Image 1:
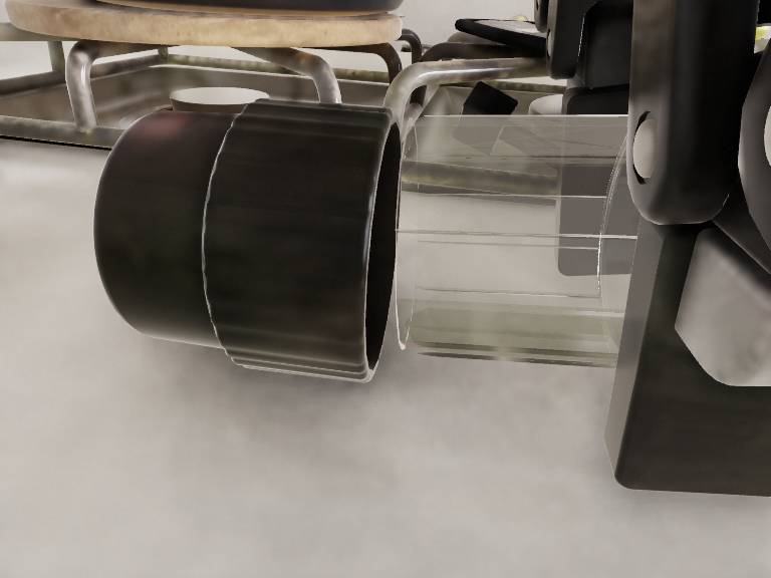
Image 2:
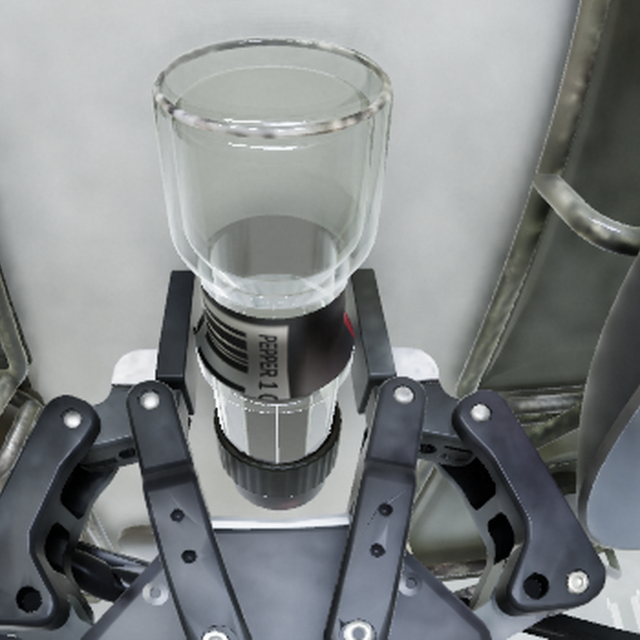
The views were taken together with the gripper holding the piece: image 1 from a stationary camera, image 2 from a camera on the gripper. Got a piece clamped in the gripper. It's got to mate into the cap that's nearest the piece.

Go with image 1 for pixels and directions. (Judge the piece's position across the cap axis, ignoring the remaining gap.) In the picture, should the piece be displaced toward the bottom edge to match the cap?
Yes
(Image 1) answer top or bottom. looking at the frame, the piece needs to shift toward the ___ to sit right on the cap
bottom
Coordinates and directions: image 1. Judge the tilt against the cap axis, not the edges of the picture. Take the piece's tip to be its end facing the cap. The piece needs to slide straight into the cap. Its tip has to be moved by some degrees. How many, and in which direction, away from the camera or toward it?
1.8 degrees, toward the camera.
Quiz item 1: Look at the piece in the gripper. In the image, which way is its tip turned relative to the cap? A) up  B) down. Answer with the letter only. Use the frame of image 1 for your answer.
B
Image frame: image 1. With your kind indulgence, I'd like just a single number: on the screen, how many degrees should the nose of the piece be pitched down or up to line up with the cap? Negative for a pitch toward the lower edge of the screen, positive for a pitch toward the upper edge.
+3.4°
